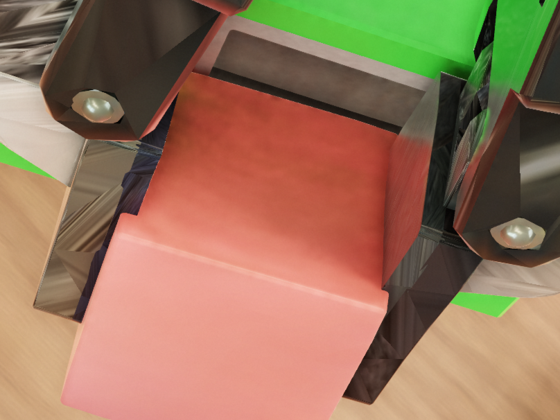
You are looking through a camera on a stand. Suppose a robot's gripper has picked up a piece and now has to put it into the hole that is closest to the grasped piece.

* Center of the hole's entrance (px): (316, 141)
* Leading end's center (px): (244, 184)
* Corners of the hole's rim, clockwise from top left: (230, 28), (487, 111), (389, 237), (165, 167)
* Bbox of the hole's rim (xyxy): [165, 28, 487, 237]
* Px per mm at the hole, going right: 8.4
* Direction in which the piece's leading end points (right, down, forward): [0.16, -0.69, 0.71]
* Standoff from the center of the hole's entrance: 4 mm
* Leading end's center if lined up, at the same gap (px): (309, 171)
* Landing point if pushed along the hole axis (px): (251, 155)

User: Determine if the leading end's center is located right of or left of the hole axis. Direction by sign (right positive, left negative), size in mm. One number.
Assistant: -7

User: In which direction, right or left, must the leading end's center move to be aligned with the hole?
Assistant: Right

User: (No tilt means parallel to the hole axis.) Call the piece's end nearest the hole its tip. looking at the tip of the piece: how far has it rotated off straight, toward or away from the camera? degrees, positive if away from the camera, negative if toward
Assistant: +14°

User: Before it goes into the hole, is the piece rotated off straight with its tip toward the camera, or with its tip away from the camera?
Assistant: It's rotated with its tip away from the camera.

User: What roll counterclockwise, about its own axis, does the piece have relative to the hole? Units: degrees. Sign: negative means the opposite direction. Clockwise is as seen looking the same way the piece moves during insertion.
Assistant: 2

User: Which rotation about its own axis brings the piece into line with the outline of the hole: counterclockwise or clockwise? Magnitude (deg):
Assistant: 2° clockwise

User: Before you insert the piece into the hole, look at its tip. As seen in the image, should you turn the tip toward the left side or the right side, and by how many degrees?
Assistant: The right side, 3 degrees

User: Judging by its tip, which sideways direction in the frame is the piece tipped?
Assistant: Left

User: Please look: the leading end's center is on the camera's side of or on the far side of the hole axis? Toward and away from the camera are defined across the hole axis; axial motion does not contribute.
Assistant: Far side
